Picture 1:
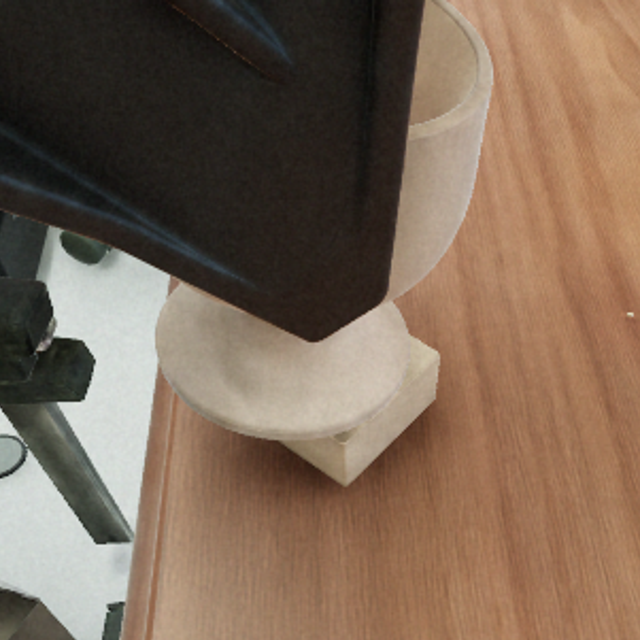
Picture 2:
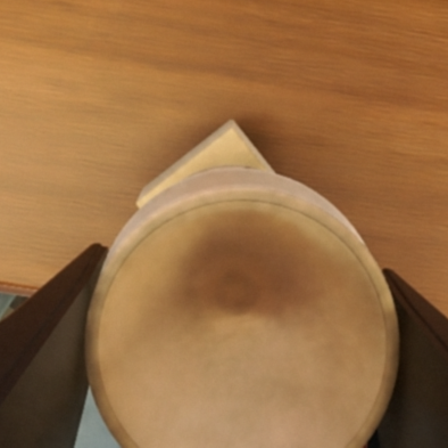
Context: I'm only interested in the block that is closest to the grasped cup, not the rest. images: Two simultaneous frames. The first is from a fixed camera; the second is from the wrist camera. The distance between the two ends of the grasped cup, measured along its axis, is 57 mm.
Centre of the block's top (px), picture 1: (335, 356)
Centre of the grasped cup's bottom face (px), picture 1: (289, 347)
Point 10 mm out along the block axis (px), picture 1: (333, 319)
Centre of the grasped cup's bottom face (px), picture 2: (232, 256)
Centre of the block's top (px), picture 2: (221, 213)
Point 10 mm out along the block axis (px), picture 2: (220, 225)
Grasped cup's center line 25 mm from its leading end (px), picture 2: (235, 287)
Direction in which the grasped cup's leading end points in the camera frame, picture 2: [0.00, 0.00, 1.00]
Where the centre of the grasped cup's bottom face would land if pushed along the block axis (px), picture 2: (231, 247)
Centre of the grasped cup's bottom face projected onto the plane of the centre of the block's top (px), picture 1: (292, 372)

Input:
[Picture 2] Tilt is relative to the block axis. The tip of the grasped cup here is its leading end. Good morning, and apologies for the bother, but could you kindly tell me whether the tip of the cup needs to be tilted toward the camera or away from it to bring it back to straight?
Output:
Toward

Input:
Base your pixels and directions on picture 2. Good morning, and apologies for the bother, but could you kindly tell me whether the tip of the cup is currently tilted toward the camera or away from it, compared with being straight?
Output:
Away

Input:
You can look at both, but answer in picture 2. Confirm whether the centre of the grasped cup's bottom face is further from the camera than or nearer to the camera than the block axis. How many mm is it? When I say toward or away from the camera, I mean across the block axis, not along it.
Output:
Further, 8.1 mm

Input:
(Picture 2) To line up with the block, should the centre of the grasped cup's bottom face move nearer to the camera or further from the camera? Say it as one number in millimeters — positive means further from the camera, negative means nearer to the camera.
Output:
-8.1

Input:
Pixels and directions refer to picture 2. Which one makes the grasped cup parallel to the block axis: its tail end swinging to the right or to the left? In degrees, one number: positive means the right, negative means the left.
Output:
-1

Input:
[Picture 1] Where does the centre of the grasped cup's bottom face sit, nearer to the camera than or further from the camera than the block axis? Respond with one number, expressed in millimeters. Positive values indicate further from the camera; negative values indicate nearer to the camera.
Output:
-3.3

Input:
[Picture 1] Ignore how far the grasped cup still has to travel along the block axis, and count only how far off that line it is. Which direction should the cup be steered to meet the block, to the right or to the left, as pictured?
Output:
It should be steered to the right.

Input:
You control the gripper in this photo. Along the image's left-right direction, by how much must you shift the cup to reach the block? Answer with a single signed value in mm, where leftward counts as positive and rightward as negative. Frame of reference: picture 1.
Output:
-7.9 mm
